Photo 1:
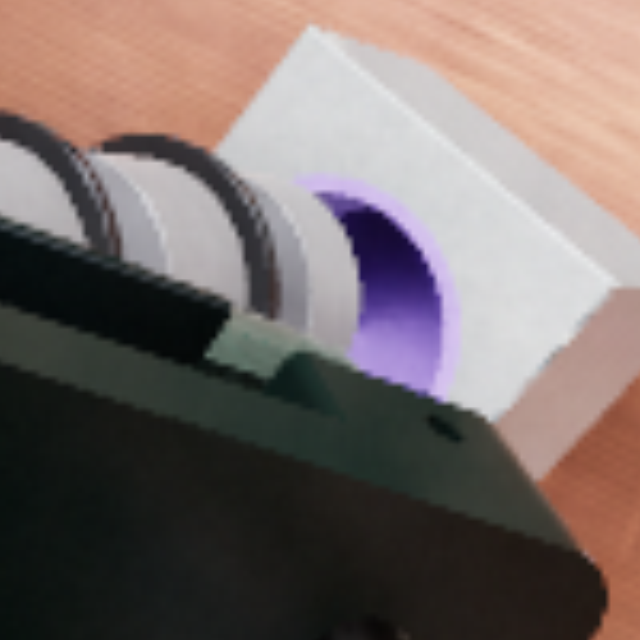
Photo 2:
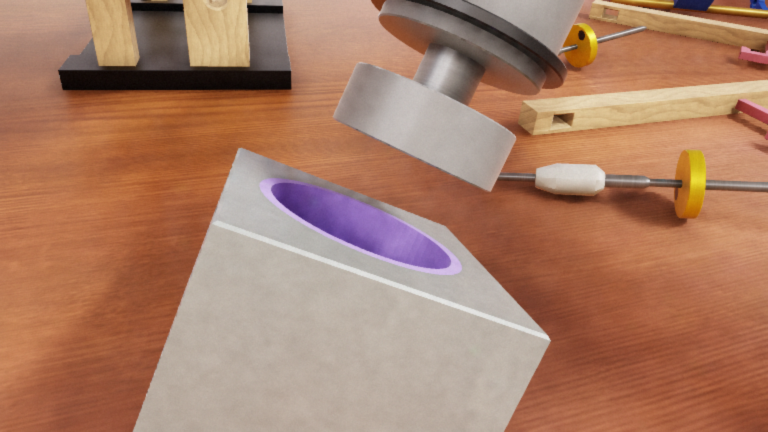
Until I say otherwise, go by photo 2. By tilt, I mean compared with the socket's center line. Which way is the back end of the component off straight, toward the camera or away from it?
Away from the camera, by 4°.
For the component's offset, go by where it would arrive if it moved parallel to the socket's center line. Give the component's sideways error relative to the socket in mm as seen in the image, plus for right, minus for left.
+3.8 mm
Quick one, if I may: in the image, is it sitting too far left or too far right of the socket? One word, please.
right
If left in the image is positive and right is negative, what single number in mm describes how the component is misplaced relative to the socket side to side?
-3.8 mm
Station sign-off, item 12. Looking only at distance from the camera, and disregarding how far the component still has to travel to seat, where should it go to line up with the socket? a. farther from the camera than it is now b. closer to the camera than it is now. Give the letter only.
a
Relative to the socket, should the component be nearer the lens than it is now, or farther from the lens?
Farther
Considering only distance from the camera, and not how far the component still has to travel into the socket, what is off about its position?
It is too close to the camera
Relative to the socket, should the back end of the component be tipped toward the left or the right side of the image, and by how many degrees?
Toward the left side, 2 degrees
